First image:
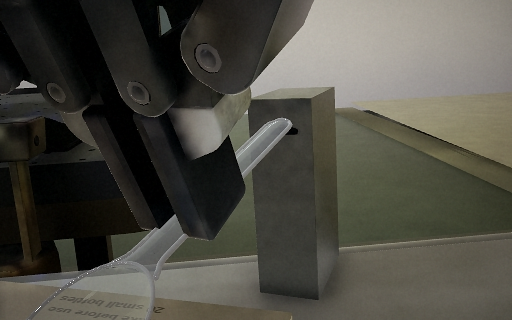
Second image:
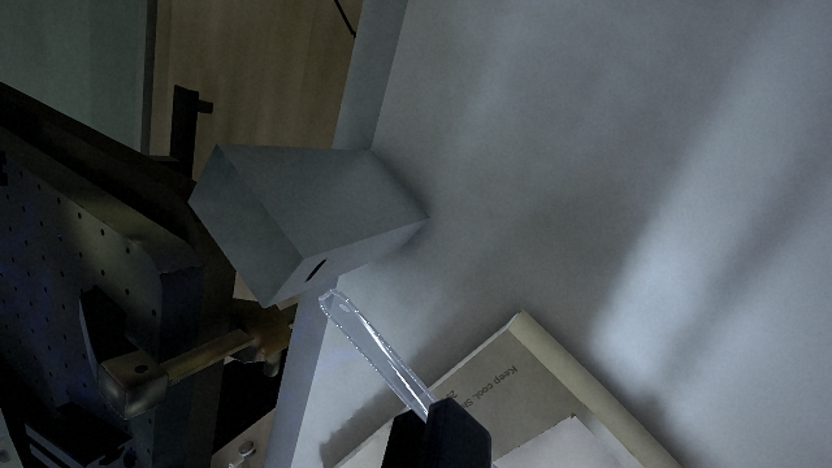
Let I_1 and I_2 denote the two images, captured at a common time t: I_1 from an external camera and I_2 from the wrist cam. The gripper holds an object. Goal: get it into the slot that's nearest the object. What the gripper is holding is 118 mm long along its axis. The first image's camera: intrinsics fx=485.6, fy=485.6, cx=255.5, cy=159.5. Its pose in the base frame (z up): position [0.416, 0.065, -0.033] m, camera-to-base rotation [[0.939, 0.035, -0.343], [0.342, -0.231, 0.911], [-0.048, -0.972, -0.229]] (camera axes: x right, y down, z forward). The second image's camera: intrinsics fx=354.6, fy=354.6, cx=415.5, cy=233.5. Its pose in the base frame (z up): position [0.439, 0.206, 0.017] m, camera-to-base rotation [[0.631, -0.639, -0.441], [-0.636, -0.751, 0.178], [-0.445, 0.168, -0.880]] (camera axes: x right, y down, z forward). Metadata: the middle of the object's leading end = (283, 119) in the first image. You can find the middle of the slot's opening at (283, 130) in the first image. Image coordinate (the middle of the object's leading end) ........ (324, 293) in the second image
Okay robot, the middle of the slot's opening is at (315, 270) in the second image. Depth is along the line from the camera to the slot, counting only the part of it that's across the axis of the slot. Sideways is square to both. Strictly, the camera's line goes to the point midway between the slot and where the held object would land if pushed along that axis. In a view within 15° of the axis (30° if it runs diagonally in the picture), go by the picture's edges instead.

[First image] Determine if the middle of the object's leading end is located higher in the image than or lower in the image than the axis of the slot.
higher
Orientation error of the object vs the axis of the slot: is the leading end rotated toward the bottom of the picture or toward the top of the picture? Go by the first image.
up
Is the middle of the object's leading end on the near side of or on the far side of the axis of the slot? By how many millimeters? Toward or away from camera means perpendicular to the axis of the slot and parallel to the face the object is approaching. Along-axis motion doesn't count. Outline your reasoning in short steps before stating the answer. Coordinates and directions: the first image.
The first image: leading end at (283, 119), slot at (283, 130)
The second image: leading end at (324, 293), slot at (315, 270)
Let g be the gap along the axis, d the offset away from the first image's camera, and s the offset downward in the first image
s ≈ -3.6 mm
In the first image it looks -1.9 mm out along the axis: 0.34 g + 0.94 d + 0.03 s = -1.9
In the second image it looks 6.8 mm out along the axis: 0.96 g + 0.26 d + 0.08 s = 6.8
Solving: g = 8.8 mm, d = -5.1 mm
Answer: 5.1 mm to the near side
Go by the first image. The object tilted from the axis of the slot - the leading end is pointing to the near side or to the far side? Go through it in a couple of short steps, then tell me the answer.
Leading end at (283, 119)
50 mm back along its center line: (207, 197)
If it were straight, that would be at (227, 149)
The difference has a component of 46.6 px to the far side
At about 3.25 px/mm, that's 46.6 / 3.25 = 14.3 mm
Its back end leans asin(14.3 / 50) = 17° that way, so its leading end points to the near side
Answer: near side
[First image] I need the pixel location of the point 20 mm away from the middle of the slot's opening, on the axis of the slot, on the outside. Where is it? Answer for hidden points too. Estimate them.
(266, 141)
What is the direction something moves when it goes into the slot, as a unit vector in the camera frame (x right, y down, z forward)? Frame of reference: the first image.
[0.34, -0.23, 0.91]
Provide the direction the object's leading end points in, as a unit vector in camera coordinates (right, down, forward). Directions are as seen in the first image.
[0.47, -0.49, 0.73]
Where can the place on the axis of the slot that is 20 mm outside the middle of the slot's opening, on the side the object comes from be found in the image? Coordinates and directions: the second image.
(353, 321)
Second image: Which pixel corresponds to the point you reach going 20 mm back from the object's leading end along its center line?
(368, 342)
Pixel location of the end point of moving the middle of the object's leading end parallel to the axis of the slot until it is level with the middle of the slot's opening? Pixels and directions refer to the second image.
(306, 270)
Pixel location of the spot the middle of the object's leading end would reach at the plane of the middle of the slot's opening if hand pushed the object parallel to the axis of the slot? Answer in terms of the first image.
(289, 116)
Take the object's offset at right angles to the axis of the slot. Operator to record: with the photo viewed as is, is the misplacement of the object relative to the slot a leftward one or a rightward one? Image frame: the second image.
Leftward
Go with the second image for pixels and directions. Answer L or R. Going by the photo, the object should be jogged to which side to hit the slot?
R
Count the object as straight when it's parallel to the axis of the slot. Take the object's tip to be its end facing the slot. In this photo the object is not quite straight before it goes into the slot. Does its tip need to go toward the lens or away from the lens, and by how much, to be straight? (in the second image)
Away from the lens, 19°
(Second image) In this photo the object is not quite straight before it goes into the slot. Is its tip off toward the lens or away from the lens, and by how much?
Toward the lens, 19°
